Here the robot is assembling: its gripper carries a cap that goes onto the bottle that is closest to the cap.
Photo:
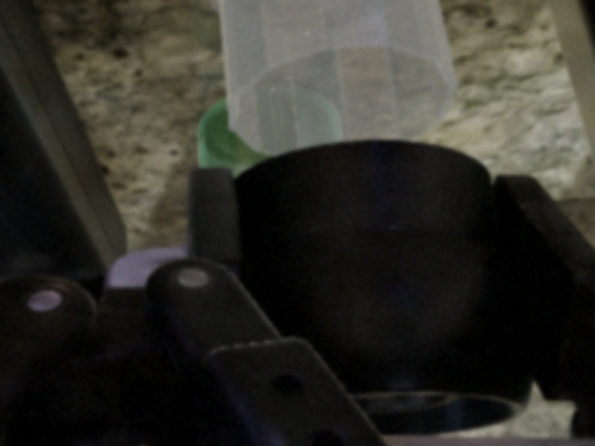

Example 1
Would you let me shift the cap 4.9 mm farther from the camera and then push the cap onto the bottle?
Not yet. That move goes the wrong way. Tilt the cap's back end 3° right and 4° closer to the camera, pivoting on its leading end. Move the cap 4.9 mm closer to the camera. Then slide it straight on.
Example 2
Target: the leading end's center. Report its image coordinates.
(354, 195)
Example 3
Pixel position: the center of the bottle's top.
(340, 108)
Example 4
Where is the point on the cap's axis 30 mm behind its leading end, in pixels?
(368, 363)
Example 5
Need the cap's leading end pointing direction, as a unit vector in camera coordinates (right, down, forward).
[-0.01, -0.91, 0.40]
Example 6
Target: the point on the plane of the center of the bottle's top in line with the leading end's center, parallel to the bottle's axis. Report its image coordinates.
(343, 121)
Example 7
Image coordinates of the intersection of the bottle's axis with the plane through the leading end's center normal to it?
(351, 183)
